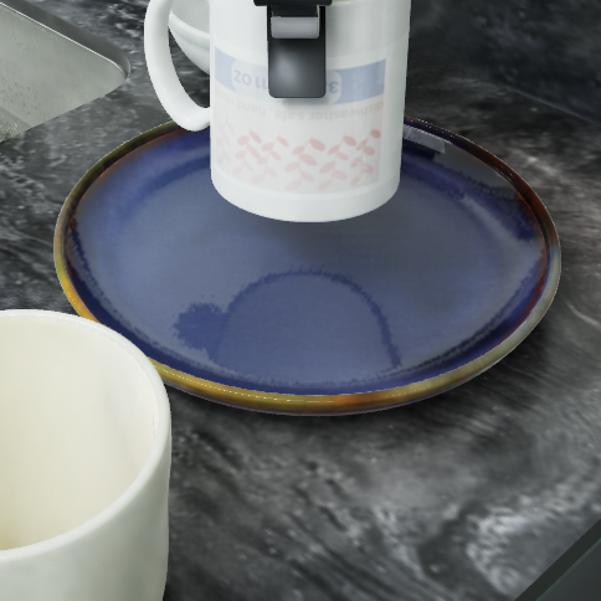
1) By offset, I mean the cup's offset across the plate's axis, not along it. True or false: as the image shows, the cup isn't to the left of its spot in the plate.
True
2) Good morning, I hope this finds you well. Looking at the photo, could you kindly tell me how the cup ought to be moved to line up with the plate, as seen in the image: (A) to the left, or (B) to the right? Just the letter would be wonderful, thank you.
A
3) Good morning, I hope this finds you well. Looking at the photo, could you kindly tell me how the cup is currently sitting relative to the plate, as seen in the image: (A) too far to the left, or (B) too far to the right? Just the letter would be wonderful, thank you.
B
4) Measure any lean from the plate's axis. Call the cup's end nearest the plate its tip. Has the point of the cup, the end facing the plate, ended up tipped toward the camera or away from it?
Toward the camera
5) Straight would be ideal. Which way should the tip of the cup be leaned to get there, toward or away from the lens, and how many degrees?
Away from the lens, 6°
